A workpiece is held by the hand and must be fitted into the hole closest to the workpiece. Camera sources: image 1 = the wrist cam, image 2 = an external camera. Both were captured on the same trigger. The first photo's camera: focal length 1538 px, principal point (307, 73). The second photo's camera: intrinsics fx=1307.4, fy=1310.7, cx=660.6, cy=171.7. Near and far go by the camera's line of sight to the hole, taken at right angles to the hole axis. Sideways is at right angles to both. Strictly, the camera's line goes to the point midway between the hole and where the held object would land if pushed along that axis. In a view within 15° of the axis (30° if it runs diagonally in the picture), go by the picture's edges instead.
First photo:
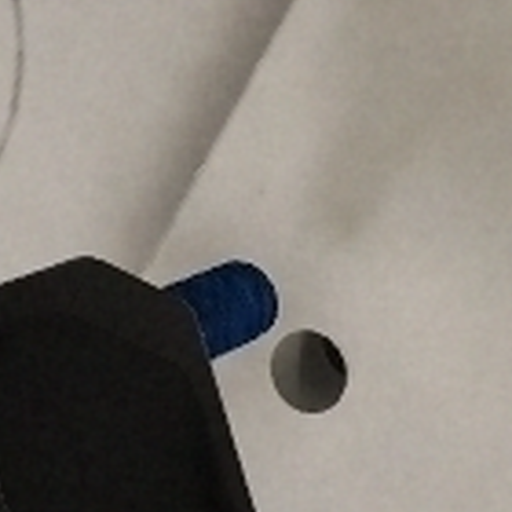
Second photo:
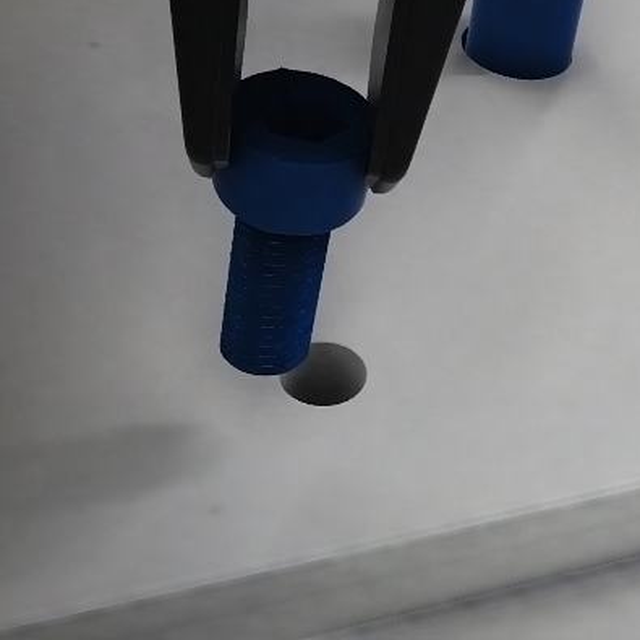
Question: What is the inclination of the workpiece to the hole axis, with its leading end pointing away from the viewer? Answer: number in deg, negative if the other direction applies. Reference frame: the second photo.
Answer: 1
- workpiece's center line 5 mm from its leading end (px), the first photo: (217, 311)
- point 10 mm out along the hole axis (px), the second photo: (330, 304)
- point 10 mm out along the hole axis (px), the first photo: (266, 395)
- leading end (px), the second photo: (264, 347)
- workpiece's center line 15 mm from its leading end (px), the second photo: (285, 230)
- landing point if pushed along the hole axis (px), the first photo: (294, 277)
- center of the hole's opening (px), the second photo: (323, 372)
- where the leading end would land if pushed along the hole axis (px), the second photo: (258, 433)

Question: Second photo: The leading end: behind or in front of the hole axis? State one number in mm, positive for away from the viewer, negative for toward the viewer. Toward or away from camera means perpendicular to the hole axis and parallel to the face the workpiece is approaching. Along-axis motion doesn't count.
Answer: -8.6
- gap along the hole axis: 12.2 mm
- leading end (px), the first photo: (243, 299)

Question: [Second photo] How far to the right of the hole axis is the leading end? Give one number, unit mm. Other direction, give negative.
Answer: -5.9
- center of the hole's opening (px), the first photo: (307, 371)
